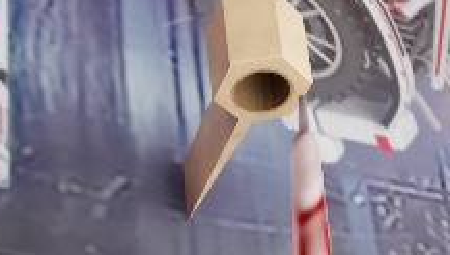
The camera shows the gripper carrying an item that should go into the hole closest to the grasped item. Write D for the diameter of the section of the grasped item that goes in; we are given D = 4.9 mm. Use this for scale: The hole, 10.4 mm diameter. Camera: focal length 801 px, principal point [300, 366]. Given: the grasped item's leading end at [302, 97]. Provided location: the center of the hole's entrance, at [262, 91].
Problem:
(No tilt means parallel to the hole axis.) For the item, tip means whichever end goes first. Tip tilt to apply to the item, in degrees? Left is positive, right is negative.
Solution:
+4°
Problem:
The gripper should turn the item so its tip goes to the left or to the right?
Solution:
So the tip goes to the left.
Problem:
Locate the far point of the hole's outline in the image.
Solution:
[265, 110]
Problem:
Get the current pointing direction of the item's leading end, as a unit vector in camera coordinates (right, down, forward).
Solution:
[-0.05, -0.90, 0.43]
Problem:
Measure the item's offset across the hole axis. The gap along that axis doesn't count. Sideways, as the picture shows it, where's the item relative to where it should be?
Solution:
Too far right
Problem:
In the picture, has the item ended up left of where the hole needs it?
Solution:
No
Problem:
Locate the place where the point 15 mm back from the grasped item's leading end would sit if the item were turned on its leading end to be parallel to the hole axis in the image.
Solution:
[312, 164]
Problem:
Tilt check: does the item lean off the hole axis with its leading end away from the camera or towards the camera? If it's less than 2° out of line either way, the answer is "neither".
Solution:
away
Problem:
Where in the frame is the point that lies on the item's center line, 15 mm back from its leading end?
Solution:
[306, 161]
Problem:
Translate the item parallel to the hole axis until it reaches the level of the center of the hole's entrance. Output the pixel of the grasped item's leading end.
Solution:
[300, 87]
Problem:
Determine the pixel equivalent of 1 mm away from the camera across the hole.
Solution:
3.7
